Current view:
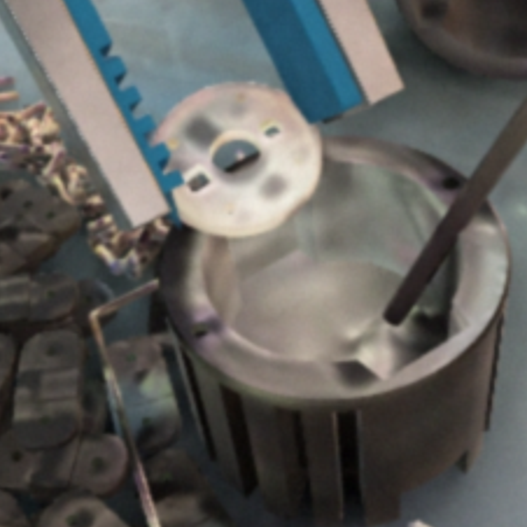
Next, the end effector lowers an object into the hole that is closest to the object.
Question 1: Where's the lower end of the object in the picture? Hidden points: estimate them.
[237, 161]

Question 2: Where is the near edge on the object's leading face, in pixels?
[244, 236]

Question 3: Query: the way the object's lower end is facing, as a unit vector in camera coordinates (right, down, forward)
[0.08, 0.42, 0.91]

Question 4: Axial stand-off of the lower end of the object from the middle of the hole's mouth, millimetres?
5 mm

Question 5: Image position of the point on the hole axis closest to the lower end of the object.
[328, 229]

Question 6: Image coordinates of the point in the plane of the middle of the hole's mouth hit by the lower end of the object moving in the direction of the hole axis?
[241, 185]

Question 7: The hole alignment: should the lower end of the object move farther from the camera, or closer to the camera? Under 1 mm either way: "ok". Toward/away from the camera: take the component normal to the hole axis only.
closer

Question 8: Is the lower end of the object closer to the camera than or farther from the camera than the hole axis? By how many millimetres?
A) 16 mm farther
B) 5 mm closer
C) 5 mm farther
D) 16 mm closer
A

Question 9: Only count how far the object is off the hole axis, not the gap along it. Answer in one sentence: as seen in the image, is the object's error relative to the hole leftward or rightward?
Its error is leftward.

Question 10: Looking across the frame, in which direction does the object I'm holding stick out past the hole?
To the left.

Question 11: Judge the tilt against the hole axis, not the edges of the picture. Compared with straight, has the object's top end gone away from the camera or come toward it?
Toward

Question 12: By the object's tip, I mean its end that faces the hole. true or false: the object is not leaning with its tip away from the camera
false

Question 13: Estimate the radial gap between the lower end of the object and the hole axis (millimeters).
20 mm
